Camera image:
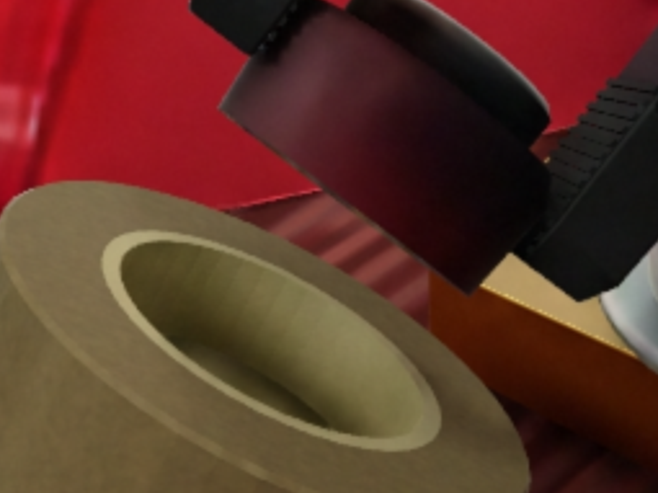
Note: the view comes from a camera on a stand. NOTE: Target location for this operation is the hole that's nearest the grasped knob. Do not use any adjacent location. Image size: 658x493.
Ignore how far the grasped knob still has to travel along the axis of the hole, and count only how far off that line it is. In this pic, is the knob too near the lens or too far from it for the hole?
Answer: Too far
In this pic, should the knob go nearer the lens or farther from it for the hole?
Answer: Nearer
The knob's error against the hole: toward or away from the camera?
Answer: Away
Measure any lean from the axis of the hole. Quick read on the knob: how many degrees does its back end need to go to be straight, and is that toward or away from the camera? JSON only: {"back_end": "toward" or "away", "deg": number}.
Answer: {"back_end": "toward", "deg": 16}
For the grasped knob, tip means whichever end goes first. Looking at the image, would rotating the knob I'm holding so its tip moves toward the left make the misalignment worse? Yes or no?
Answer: Yes
